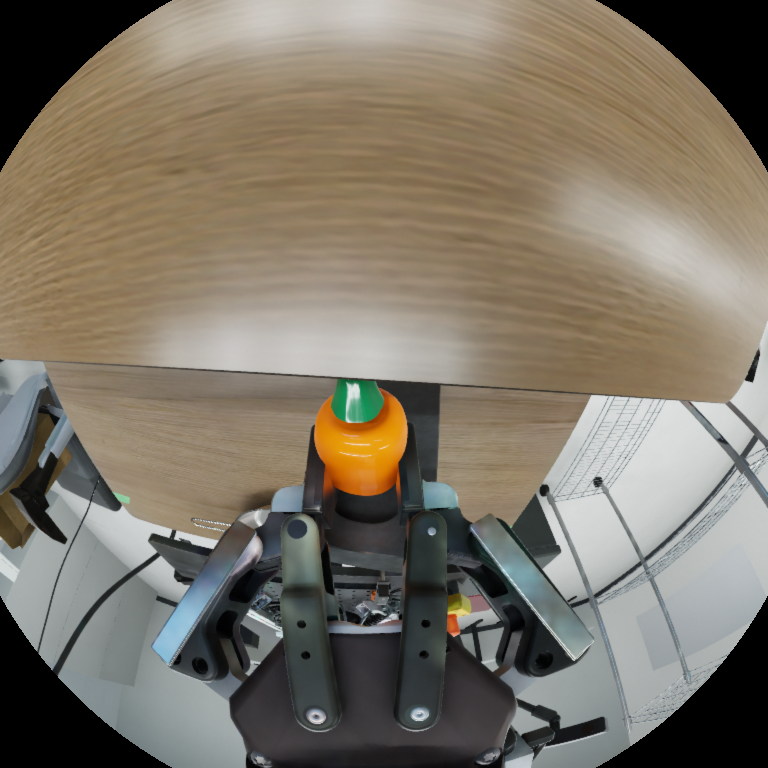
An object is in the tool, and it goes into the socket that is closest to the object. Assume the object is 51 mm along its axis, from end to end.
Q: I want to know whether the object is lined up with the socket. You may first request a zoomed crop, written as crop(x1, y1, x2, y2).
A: crop(240, 300, 560, 620)
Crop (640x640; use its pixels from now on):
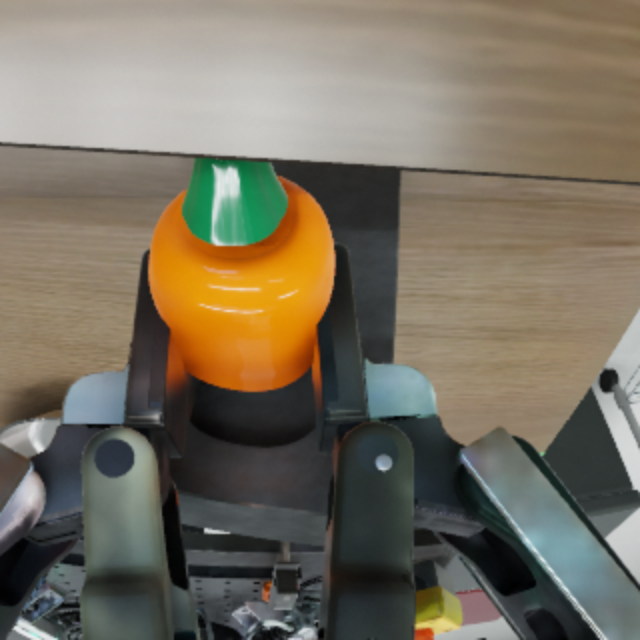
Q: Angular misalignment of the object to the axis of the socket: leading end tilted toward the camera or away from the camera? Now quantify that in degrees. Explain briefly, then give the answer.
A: Leading end at (247, 327)
30 mm back along its center line: (236, 238)
If it were straight, that would be at (234, 214)
The difference has a component of 21.5 px toward the camera
At about 3.55 px/mm, that's 21.5 / 3.55 = 6.1 mm
Its rear end leans asin(6.1 / 30) = 12° that way, so its leading end points away from the camera
Answer: Away, 12°
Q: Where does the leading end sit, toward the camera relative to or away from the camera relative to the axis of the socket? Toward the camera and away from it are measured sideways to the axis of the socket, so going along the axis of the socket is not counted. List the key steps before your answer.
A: Leading end at (247, 327), socket at (256, 385)
Gap along the axis ≈ 24.8 mm
Pushed straight in, it lands at (256, 395)
Its miss has a component of 9.4 px toward the camera
Scale that way ≈ 3.3 px/mm
Offset = 9.4 / 3.3 = 2.8 mm
Answer: Toward
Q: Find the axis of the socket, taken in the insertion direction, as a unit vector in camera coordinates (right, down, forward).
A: [0.04, 0.84, 0.55]
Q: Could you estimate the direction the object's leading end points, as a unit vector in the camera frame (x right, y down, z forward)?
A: [0.01, 0.71, 0.70]
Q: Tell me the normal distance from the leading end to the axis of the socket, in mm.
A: 2.9 mm
